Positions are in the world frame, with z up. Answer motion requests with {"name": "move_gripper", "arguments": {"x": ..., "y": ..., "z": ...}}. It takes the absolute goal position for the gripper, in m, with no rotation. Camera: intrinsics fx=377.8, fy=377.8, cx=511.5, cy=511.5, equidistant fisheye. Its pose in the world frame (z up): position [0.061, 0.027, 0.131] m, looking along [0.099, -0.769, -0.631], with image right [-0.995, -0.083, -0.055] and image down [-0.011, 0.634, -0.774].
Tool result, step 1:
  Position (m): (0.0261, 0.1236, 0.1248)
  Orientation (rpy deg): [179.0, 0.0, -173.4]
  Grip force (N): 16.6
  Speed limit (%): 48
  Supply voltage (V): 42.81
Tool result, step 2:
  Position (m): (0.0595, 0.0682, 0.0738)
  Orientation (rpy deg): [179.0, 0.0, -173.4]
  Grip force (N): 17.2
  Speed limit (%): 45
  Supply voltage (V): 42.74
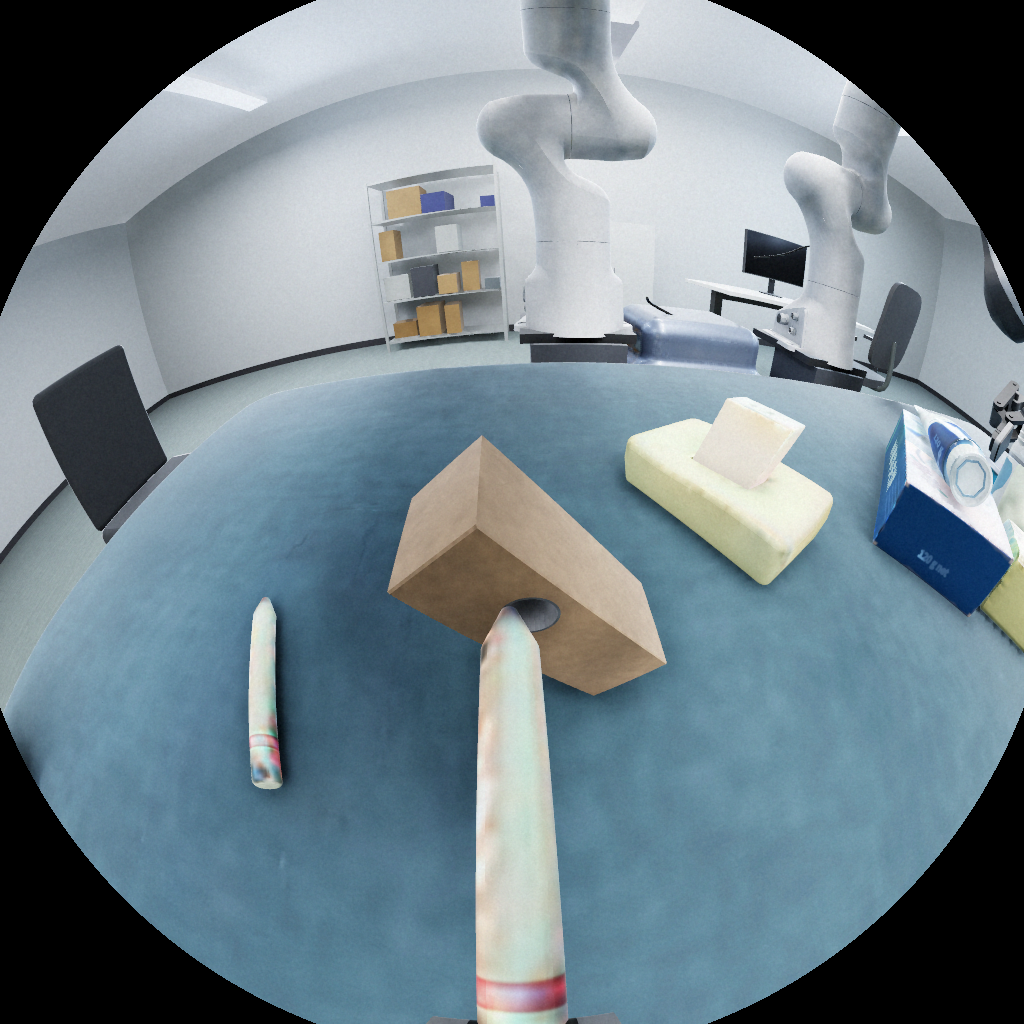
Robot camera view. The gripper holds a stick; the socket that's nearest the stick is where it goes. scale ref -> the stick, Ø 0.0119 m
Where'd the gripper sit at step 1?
(0.0261, 0.1236, 0.1248)

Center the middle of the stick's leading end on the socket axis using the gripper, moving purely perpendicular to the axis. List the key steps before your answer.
Now at (0.0595, 0.0682, 0.0738)
Move by (-0.0047, -0.0005, -0.0059)
x: 0.0595 - 0.0047 = 0.0548
y: 0.0682 - 0.0005 = 0.0677
z: 0.0738 - 0.0059 = 0.0679
Answer: {"name": "move_gripper", "arguments": {"x": 0.0548, "y": 0.0677, "z": 0.0679}}
